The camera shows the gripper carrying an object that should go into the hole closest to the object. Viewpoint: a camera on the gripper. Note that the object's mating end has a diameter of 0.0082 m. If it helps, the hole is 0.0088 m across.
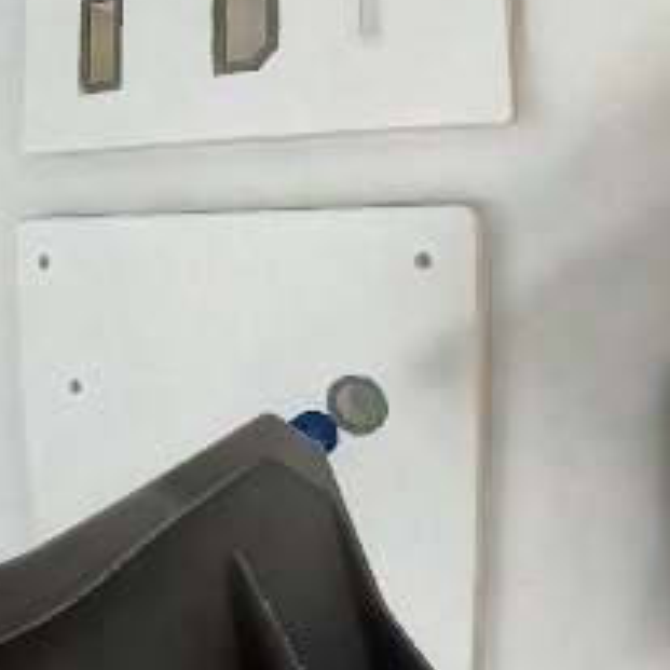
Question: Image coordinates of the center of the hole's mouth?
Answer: (356, 405)
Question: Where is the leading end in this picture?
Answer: (315, 433)
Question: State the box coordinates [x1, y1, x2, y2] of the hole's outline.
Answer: [335, 384, 378, 426]
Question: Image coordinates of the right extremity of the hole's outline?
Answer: (378, 407)
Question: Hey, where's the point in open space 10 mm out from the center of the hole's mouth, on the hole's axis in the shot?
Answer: (341, 417)
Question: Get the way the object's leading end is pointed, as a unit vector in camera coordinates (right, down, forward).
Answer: [0.32, 0.02, 0.95]
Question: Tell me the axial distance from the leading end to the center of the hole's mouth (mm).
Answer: 28.8 mm
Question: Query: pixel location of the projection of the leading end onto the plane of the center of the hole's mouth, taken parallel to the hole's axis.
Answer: (364, 397)
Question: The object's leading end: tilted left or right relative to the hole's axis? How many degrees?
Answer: Unclear from this view: somewhere between 32 deg left and 19 deg right. A closer look or another angle would help.
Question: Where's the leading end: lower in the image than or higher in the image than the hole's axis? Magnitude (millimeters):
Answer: Higher, 1.8 mm
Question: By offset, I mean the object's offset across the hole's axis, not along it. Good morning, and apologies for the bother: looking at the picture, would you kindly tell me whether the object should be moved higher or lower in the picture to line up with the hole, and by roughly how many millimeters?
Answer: Lower, by 1.8 mm
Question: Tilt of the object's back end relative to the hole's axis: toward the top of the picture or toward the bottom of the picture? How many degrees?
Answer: Can't tell exactly from this view: somewhere between 42 deg up and 9 deg down. I'd look again from closer, or from another side.
